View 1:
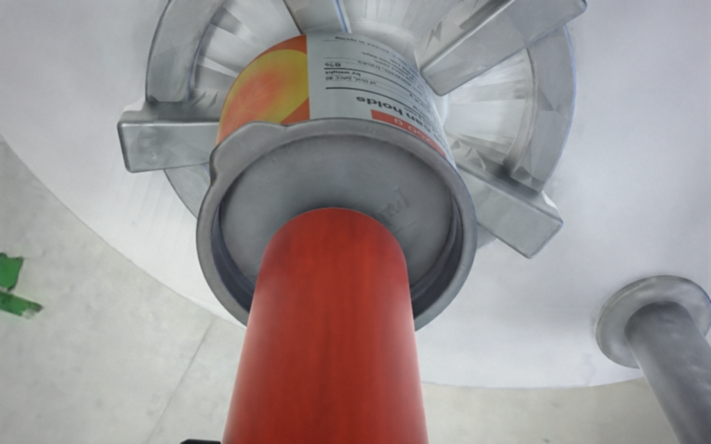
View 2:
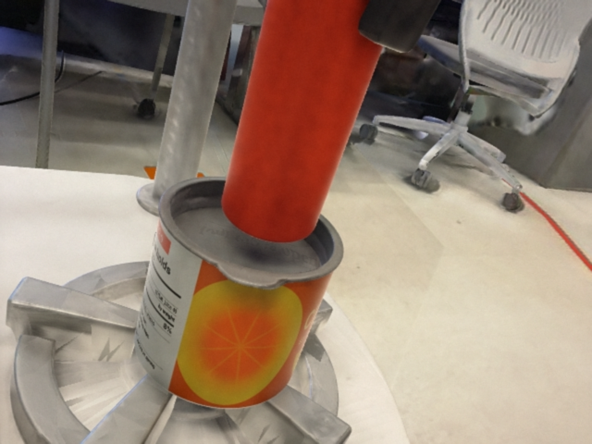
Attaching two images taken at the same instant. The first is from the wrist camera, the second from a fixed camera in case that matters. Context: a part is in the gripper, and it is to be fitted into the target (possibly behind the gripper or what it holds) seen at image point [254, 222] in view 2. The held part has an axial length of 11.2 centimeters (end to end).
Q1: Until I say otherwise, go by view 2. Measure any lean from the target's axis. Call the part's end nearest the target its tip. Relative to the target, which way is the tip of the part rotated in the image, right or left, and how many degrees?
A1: Right, 2 degrees
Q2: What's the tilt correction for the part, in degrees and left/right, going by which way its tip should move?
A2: 2° left
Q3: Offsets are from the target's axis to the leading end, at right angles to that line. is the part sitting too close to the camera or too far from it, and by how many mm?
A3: too far from the camera, 4.0 mm
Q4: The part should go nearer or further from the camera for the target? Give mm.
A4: Nearer, 4.0 mm.
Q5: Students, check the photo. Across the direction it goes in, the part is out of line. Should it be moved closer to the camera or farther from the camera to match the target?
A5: Closer
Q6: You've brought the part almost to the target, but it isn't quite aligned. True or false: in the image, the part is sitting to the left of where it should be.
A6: False
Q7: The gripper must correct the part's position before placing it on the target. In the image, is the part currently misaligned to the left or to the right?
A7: To the right
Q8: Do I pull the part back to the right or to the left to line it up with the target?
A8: left
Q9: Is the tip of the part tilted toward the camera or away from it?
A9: away
